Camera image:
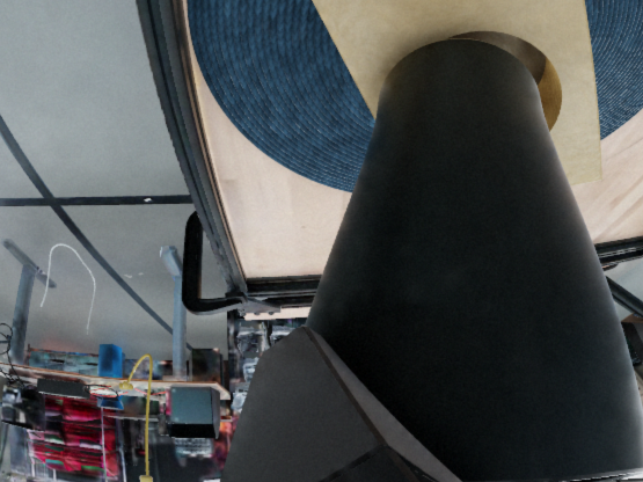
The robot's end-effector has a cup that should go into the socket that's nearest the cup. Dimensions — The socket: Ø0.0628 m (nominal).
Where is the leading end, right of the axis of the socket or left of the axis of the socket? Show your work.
Leading end at (459, 106), socket at (482, 104)
Gap along the axis ≈ 1.1 mm
Pushed straight in, it lands at (459, 105)
Its miss has a component of 23.2 px left
Scale that way ≈ 2.57 px/mm
Offset = 23.2 / 2.57 = 9.0 mm
Final answer: left
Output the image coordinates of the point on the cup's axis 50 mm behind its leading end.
(462, 205)
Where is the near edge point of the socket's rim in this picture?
(478, 31)
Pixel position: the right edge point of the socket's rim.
(561, 101)
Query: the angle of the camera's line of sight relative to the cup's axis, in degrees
35°
